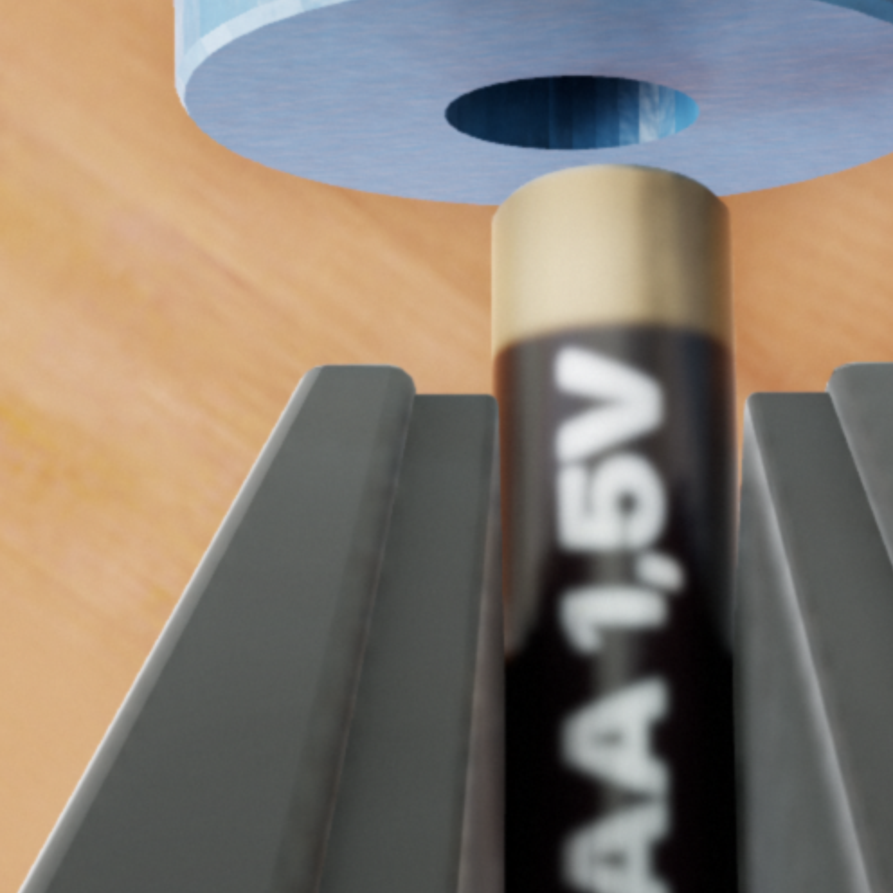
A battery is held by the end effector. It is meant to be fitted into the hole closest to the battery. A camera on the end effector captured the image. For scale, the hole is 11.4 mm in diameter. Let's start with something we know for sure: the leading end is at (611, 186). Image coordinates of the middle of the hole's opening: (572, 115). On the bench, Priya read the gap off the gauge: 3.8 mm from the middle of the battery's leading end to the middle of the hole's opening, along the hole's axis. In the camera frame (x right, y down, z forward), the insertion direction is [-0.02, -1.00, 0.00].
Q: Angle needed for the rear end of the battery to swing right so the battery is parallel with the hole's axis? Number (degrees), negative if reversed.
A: 0
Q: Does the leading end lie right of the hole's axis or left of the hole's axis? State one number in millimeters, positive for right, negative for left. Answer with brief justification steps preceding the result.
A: Leading end at (611, 186), hole at (572, 115)
Gap along the axis ≈ 3.8 mm
Pushed straight in, it lands at (610, 97)
Its miss has a component of 38.5 px right
Scale that way ≈ 22.7 px/mm
Offset = 38.5 / 22.7 = 1.7 mm
So: 1.7
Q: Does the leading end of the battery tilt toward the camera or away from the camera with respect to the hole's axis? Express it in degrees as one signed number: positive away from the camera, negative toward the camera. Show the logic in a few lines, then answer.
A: If it were straight, the battery would be seen about 76° from end-on
It's seen about 64° from end-on
Its rear end leans 76 - 64 = 12° toward the camera, so its leading end points away from the camera
So: 12
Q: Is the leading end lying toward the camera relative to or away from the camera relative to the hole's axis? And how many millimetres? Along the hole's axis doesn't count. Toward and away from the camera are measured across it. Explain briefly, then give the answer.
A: Leading end at (611, 186), hole at (572, 115)
Gap along the axis ≈ 3.8 mm
Pushed straight in, it lands at (610, 97)
Its miss has a component of 17.0 px toward the camera
Scale that way ≈ 6.7 px/mm
Offset = 17.0 / 6.7 = 2.5 mm
So: toward, 2.5 mm
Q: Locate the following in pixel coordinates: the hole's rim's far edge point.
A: (573, 149)
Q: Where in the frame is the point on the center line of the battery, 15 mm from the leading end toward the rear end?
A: (615, 519)
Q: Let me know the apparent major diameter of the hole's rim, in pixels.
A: 255 px
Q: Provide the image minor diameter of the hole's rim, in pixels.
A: 74 px
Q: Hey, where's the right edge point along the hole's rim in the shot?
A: (699, 113)
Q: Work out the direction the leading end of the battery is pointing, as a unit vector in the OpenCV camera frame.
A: [-0.01, -0.98, 0.20]
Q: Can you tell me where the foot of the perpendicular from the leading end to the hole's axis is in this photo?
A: (573, 201)
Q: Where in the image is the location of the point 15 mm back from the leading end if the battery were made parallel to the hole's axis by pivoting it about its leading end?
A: (617, 531)
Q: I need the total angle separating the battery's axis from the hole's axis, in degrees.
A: 12°
